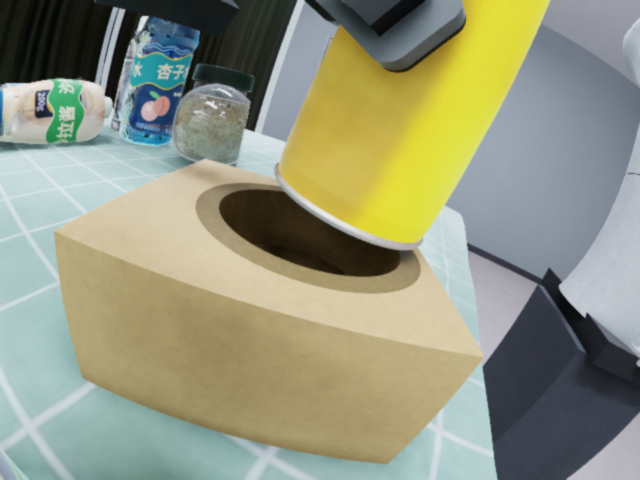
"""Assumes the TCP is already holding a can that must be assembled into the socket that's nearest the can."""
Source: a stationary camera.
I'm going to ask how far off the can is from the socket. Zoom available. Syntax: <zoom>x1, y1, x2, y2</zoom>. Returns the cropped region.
<zoom>170, 30, 520, 380</zoom>
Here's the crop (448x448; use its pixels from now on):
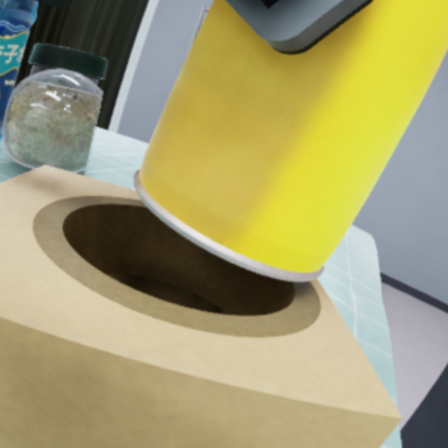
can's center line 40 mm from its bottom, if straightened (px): (287, 60)
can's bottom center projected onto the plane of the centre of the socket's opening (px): (220, 248)
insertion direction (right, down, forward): [-0.30, 0.88, 0.37]
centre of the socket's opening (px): (182, 248)
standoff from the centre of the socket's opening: 8 mm

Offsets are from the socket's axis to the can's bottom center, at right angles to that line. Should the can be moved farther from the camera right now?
No

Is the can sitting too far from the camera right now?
Yes

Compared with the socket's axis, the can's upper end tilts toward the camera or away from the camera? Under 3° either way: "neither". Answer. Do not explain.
toward

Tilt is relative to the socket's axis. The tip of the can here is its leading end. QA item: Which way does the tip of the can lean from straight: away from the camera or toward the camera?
The tip leans 4° away from the camera.
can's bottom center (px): (230, 218)

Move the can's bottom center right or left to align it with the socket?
left

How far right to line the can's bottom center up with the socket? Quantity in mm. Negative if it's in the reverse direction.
-8
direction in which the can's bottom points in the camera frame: [-0.41, 0.80, 0.44]
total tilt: 8°
